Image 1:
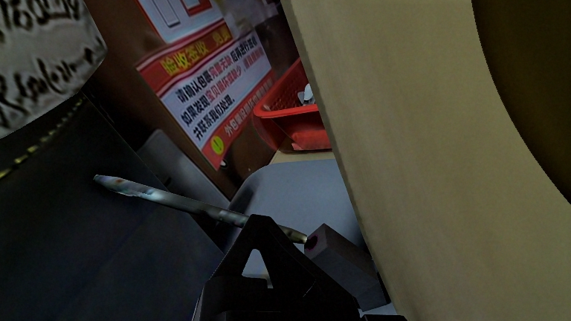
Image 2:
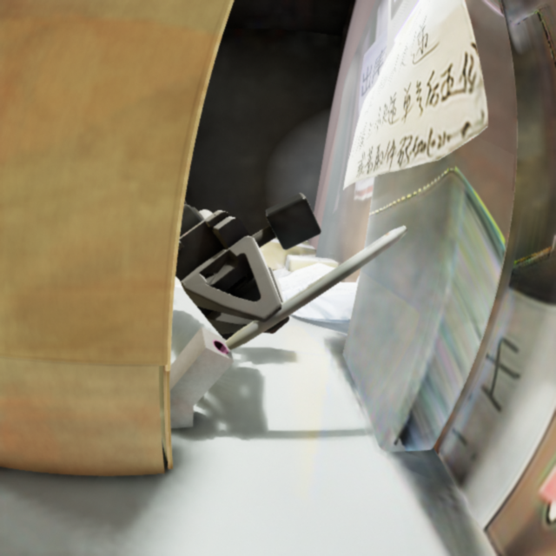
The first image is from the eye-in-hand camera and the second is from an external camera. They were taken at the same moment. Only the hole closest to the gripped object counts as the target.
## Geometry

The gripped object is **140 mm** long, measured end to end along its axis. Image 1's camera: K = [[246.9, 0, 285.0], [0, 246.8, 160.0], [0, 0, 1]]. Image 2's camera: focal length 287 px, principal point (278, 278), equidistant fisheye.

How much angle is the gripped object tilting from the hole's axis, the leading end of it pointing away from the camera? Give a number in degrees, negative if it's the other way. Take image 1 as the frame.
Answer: -11
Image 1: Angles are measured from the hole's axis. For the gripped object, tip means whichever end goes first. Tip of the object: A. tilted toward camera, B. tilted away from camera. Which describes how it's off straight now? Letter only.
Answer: A
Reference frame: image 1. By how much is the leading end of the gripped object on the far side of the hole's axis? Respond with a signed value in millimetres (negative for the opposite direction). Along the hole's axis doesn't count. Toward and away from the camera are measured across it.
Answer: 3.0
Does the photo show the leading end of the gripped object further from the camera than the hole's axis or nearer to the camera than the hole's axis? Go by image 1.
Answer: Further
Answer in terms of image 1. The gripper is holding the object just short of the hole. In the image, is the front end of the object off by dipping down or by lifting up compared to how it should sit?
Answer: up
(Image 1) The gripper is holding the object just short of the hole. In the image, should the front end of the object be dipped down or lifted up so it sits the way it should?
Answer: down
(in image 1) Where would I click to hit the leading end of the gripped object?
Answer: (305, 239)
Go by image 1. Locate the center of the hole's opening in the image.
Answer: (312, 242)
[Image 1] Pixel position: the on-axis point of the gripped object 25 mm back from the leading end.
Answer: (270, 229)
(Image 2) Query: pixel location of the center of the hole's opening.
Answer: (220, 346)
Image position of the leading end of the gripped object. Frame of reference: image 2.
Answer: (228, 345)
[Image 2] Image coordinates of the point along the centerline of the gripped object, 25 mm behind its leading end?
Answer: (262, 324)
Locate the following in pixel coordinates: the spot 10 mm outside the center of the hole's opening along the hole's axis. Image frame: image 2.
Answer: (230, 335)
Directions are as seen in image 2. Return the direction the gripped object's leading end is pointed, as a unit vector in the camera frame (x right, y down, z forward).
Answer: [-0.84, 0.54, -0.08]
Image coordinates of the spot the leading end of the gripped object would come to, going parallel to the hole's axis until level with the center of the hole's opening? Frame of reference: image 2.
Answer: (224, 350)
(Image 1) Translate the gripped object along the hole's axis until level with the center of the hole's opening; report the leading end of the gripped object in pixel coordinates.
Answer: (309, 242)
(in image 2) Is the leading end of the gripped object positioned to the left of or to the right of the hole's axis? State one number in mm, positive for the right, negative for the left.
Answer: 3.1
